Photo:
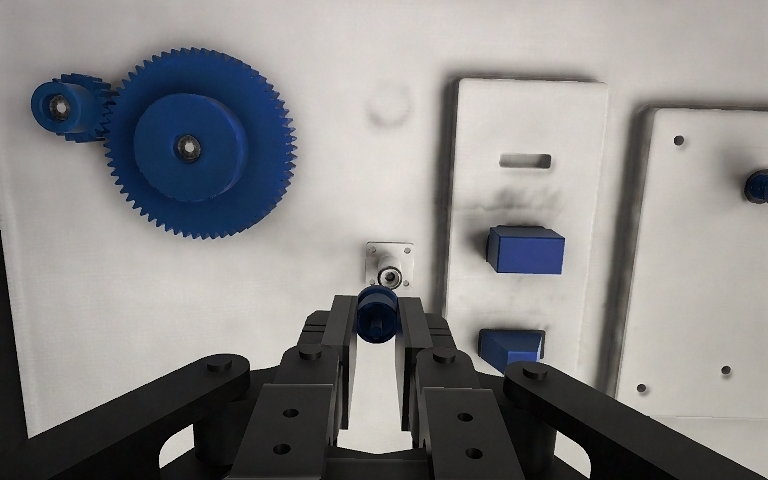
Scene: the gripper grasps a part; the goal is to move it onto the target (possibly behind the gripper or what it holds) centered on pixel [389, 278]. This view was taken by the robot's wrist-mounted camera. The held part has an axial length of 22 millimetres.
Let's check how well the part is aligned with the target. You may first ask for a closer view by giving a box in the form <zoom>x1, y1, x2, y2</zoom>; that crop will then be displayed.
<zoom>320, 220, 430, 330</zoom>
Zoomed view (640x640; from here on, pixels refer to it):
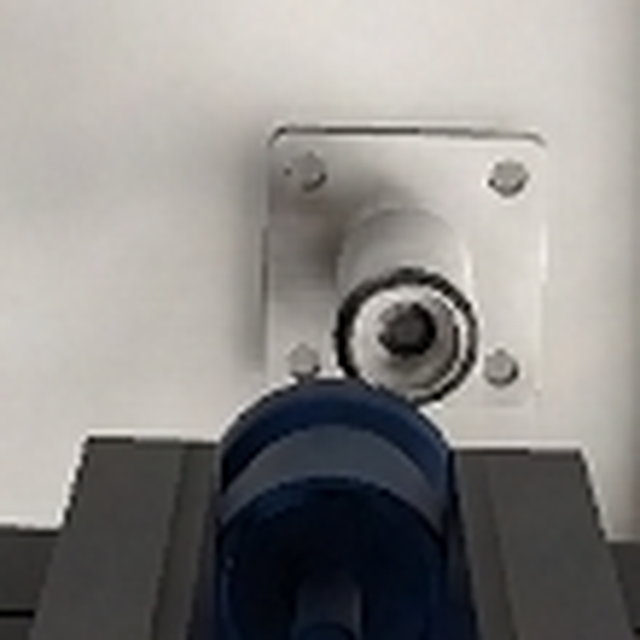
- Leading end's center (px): (333, 498)
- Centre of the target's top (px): (406, 340)
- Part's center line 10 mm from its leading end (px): (330, 566)
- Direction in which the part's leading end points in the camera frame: [0.00, -0.23, 0.97]
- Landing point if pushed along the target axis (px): (335, 451)
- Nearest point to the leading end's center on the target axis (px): (408, 383)

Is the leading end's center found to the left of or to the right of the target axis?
Left

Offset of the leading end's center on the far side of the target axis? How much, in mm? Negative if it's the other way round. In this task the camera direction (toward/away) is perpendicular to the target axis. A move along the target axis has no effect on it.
+6.7

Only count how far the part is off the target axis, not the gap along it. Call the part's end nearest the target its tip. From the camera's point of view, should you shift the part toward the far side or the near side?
The near side
